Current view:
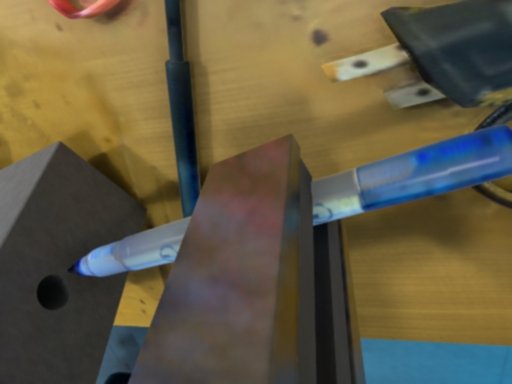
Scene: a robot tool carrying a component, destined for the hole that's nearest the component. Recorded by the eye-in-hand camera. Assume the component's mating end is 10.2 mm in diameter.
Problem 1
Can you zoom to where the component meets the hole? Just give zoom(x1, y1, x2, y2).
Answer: zoom(0, 200, 150, 350)
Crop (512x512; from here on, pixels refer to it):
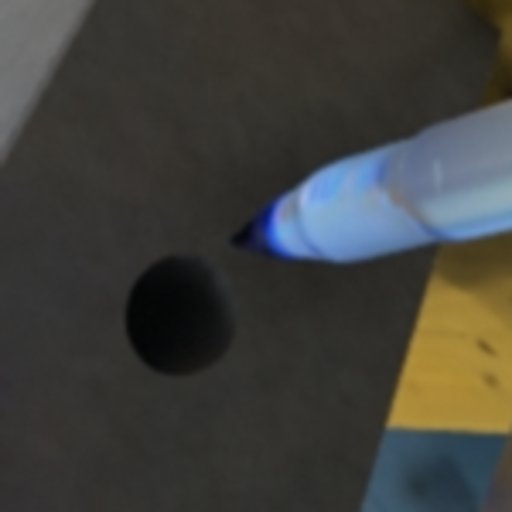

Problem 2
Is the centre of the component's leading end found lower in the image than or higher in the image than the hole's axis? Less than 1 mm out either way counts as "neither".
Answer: higher

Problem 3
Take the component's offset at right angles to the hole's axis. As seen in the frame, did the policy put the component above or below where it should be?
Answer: Above
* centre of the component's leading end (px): x=231, y=243
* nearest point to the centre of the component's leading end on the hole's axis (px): x=212, y=307
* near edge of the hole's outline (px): x=126, y=330
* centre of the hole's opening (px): x=184, y=314

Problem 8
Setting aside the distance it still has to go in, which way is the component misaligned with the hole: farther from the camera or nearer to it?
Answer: Farther
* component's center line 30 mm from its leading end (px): x=462, y=179
